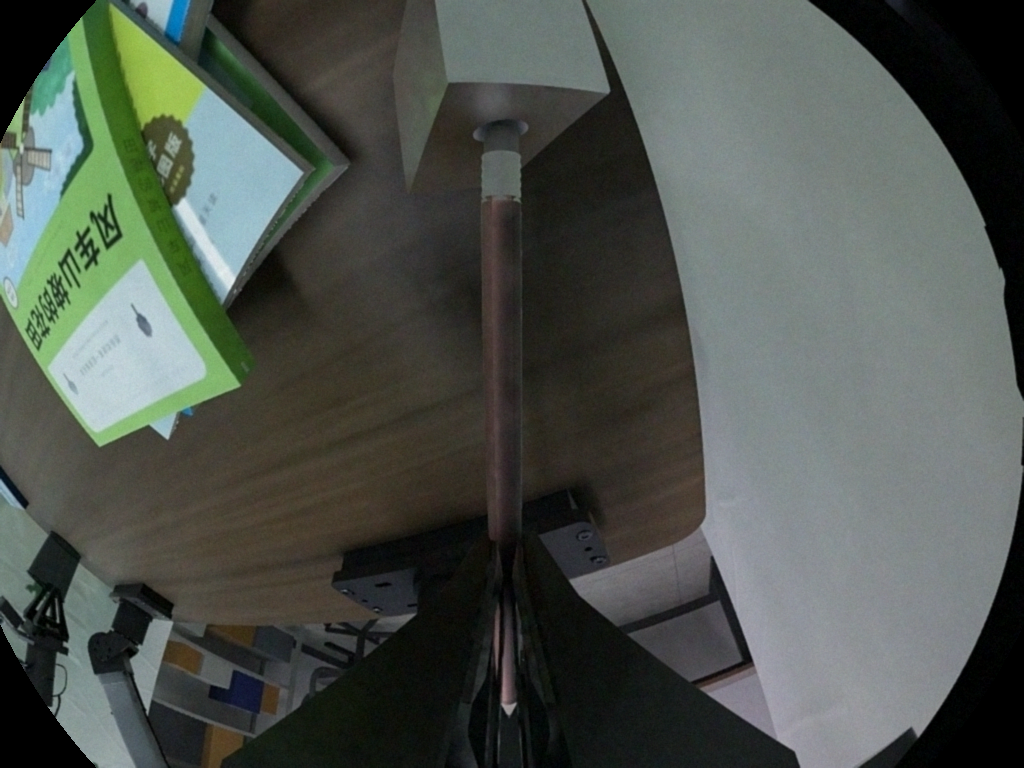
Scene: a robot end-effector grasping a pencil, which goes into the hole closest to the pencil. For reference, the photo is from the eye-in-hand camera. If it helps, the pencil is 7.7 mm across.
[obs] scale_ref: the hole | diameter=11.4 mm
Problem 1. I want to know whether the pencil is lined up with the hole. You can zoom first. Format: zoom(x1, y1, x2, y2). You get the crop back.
zoom(400, 60, 610, 270)
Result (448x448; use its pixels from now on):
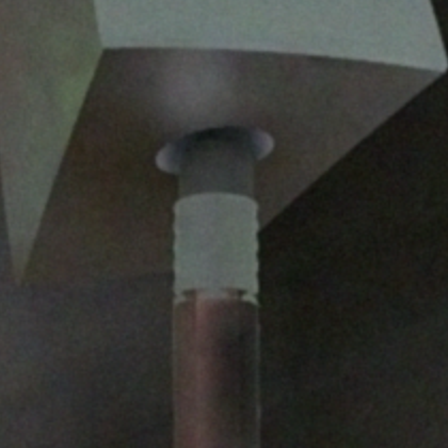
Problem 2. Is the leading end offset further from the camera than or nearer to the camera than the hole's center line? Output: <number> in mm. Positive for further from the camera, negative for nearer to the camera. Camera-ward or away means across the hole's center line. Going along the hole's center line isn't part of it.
-2.2
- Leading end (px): (215, 149)
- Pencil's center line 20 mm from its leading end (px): (216, 348)
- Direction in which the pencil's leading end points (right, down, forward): [-0.01, -0.97, -0.24]
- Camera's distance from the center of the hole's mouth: 8.6 cm
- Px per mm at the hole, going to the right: 10.4
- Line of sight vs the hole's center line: 66 degrees
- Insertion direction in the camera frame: [-0.16, -0.96, -0.22]
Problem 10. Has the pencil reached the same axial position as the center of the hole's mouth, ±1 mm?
Yes
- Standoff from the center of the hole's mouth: 0.7 mm
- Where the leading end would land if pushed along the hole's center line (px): (214, 143)
